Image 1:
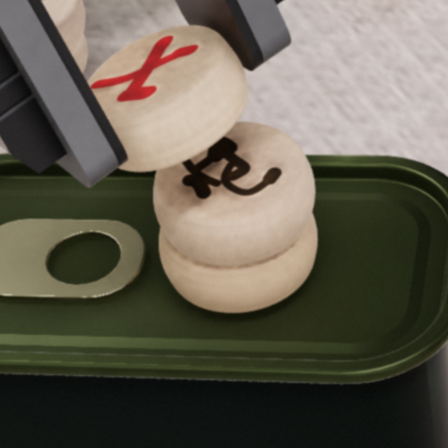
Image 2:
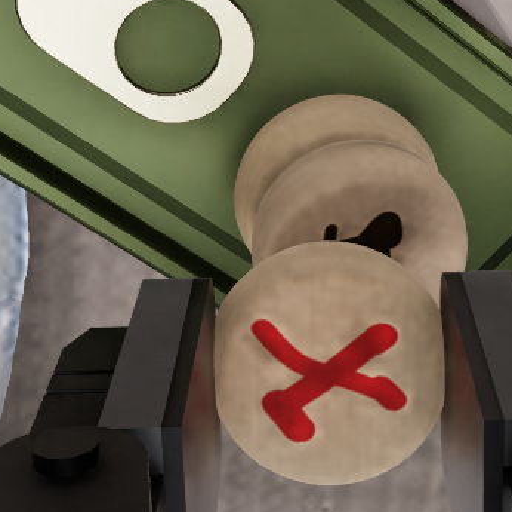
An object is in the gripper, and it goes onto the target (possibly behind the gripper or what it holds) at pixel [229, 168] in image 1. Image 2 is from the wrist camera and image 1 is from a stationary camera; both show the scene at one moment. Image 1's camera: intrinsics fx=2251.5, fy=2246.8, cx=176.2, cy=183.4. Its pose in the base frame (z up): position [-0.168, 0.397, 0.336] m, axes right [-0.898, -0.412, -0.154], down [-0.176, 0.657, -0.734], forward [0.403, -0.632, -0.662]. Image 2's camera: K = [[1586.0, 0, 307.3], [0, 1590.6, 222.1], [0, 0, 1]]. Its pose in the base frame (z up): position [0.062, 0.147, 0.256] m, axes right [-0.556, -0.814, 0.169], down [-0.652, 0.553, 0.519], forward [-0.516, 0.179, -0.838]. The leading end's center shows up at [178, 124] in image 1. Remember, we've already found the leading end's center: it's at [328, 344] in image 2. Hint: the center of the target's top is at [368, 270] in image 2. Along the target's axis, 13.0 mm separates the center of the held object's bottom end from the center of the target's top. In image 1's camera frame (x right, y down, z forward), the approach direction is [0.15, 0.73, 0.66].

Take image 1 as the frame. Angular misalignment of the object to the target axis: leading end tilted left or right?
Right

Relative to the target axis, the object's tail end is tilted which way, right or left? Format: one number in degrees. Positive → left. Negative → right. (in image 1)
15

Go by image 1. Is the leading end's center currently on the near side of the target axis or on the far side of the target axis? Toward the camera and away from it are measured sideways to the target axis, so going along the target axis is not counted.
Near side

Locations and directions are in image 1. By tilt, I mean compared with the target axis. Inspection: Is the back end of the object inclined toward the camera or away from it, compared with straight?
The back end is inclined 10° away from the camera.

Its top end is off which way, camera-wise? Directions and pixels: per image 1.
Away from the camera.

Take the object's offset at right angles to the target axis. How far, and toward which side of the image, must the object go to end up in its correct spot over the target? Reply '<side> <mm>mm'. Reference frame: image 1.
right 6.2mm
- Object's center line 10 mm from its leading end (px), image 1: [149, 71]
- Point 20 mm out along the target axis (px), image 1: [210, 67]
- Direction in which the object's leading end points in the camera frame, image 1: [0.42, 0.76, 0.50]
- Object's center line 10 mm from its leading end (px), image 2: [329, 381]
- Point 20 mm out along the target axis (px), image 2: [407, 377]
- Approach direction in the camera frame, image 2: [-0.17, -0.52, 0.84]
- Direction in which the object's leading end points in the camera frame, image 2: [0.00, -0.29, 0.96]
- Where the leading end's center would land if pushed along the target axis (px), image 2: [307, 276]
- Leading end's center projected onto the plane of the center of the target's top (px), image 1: [191, 188]

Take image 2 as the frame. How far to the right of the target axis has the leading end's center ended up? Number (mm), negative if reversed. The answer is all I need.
-6.7

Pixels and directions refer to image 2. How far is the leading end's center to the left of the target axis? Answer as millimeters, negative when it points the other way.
6.7
